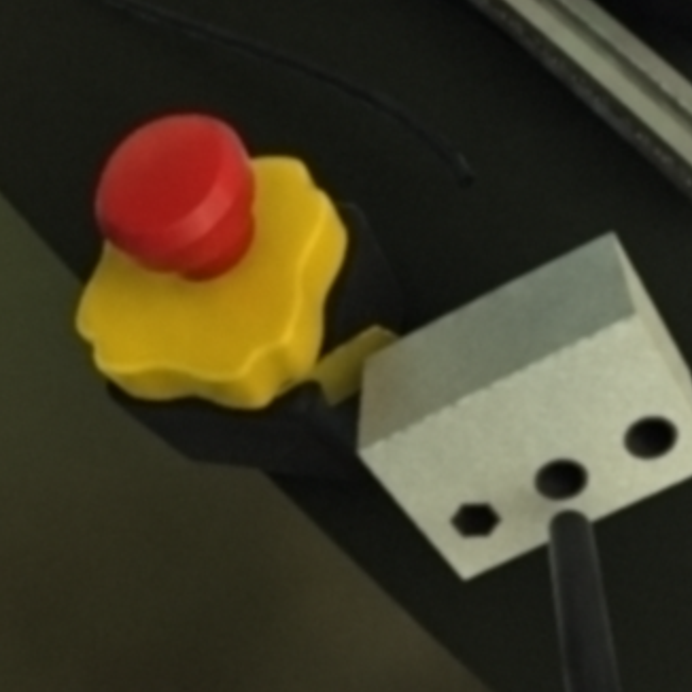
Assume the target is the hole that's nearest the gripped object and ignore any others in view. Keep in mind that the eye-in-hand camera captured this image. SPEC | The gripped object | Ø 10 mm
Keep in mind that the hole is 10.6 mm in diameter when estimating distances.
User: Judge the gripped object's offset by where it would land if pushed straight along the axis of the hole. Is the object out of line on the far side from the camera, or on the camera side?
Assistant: On the far side from the camera, 3.8 mm.
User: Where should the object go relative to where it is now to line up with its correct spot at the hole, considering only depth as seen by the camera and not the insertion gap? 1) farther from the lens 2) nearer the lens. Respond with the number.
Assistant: 2
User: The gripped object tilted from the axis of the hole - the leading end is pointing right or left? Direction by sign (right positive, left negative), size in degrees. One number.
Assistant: +1
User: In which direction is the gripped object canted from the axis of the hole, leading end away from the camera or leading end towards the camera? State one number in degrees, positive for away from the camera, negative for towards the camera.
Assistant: +7
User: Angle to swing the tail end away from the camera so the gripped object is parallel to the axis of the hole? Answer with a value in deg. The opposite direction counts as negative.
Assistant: +7
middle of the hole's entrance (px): [561, 479]
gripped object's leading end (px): [568, 522]
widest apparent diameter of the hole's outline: 45 px
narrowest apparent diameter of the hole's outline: 35 px
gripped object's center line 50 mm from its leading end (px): [589, 669]
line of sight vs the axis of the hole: 40 deg
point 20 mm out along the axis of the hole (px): [570, 537]
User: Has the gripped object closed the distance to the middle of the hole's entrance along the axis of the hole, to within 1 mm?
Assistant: no
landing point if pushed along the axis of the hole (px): [563, 492]
